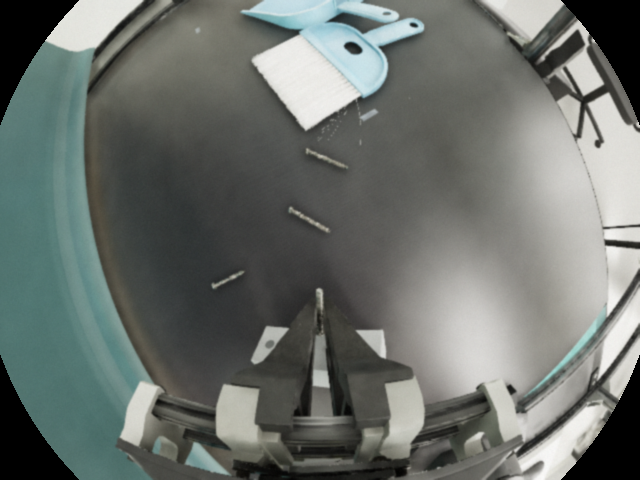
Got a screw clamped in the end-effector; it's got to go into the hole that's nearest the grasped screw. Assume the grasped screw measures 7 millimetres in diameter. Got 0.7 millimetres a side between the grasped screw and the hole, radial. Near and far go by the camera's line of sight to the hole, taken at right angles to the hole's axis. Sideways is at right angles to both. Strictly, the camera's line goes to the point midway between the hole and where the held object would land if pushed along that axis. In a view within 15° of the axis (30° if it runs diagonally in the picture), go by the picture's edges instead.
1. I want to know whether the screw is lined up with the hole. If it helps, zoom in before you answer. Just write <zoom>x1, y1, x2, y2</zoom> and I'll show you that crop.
<zoom>260, 280, 360, 380</zoom>
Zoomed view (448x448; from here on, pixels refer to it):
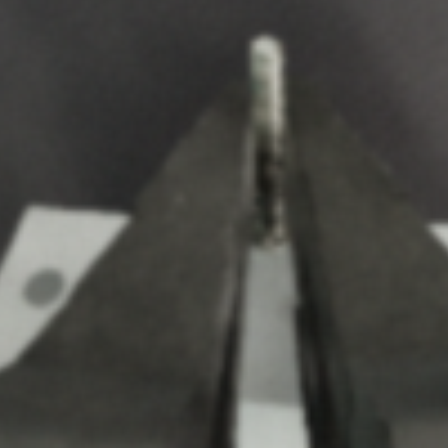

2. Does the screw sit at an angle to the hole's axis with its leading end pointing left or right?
Left

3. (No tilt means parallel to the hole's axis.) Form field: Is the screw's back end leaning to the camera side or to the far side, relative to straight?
The back end leans 7° to the camera side.

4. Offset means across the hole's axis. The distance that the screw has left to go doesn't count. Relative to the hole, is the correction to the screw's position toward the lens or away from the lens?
Toward the lens

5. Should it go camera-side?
Yes.

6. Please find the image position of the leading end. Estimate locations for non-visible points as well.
[270, 239]

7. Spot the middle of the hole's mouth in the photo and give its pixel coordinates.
[301, 312]

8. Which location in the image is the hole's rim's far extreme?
[291, 293]

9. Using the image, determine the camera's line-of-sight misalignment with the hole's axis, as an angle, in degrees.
34 degrees

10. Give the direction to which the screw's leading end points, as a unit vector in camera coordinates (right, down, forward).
[0.01, 0.84, 0.55]

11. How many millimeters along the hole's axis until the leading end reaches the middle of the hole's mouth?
15.3 mm

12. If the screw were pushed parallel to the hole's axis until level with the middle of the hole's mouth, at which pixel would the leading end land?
[296, 290]
